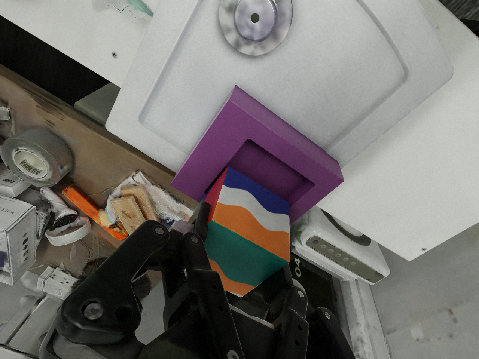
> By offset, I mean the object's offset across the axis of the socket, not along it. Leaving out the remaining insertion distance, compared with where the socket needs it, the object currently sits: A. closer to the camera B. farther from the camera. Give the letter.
B
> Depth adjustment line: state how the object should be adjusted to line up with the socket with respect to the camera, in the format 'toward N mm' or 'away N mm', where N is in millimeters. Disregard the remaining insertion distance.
toward 18.3 mm
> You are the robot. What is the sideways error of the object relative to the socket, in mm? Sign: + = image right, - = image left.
-11.5 mm
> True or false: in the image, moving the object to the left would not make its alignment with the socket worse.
False
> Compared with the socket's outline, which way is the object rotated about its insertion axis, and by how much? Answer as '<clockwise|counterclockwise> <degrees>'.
counterclockwise 2
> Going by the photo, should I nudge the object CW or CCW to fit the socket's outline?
Nudge it 2° CW.
